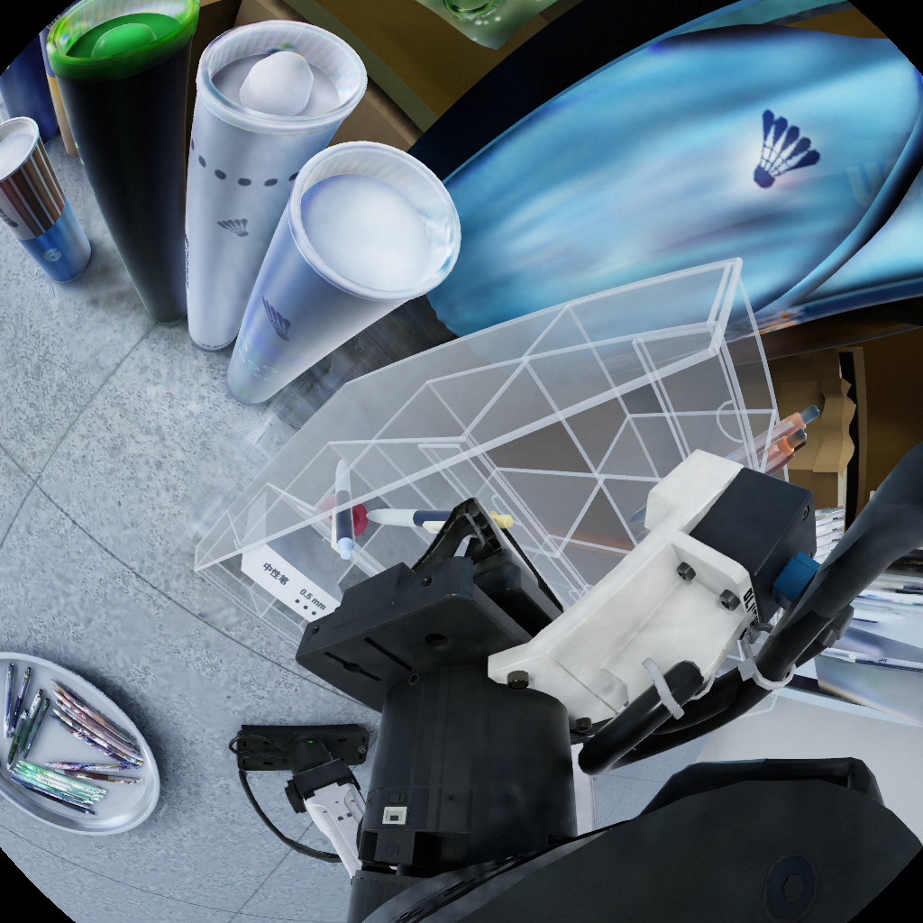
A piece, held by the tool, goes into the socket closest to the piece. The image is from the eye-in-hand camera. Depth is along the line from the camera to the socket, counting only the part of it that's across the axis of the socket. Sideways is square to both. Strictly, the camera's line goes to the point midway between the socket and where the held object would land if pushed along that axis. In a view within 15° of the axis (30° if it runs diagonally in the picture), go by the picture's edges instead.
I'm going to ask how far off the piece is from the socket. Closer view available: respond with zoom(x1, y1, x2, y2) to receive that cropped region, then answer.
zoom(320, 460, 420, 560)
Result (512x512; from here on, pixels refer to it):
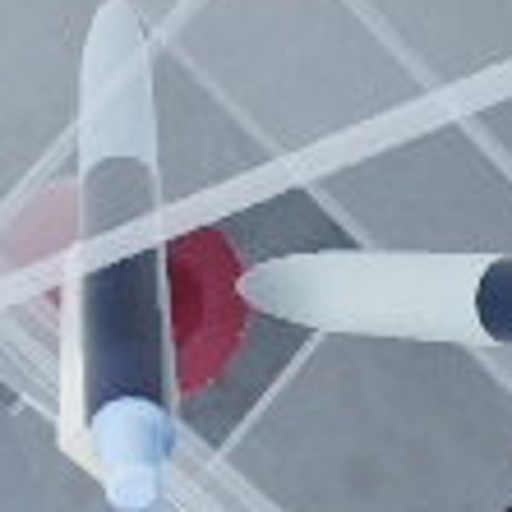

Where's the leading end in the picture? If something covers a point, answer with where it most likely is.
(244,285)

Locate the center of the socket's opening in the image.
(158,305)

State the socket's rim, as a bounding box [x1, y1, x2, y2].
[111, 256, 203, 353]

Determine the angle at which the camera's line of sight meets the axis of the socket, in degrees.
22

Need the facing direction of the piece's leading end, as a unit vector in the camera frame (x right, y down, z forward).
[-0.61, 0.09, 0.79]

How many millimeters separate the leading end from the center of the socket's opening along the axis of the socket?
10.9 mm

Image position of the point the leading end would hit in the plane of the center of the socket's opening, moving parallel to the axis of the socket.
(216,274)

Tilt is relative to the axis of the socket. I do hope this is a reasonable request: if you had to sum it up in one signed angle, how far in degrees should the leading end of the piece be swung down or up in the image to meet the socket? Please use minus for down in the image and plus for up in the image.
+8°

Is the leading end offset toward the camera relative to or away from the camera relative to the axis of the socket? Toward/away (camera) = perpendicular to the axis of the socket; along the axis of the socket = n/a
Away

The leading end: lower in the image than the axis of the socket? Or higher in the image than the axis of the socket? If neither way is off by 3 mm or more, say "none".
Higher

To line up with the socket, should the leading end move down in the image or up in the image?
Down
